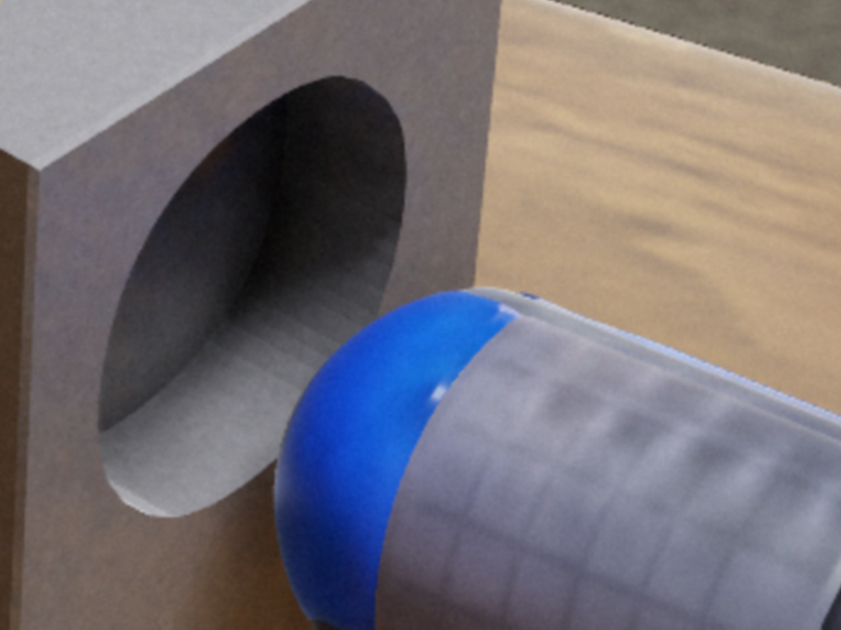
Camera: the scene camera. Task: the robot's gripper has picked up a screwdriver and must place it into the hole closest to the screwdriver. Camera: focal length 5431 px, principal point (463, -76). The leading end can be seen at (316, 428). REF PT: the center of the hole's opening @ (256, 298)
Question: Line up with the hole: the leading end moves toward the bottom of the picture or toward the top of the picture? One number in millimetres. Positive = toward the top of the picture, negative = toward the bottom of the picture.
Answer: +7
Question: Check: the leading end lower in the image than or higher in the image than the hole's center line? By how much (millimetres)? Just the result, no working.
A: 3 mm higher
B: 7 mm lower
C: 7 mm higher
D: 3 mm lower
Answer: B
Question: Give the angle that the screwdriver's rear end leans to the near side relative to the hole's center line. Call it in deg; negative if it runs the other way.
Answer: -2
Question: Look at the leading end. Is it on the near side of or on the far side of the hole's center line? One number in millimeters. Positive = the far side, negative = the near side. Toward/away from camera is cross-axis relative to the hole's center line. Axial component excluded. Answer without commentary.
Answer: +15
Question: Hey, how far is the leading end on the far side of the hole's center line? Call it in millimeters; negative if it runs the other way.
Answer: +15
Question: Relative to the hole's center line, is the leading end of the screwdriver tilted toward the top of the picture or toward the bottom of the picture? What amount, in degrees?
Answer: 6° down
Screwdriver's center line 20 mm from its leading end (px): (526, 517)
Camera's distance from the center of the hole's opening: 42.9 cm
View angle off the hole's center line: 61°
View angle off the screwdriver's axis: 64°
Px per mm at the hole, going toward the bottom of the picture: 12.7
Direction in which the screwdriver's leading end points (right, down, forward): [-0.84, -0.31, 0.44]
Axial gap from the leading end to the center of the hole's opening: 2 mm
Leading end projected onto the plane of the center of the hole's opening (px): (296, 417)
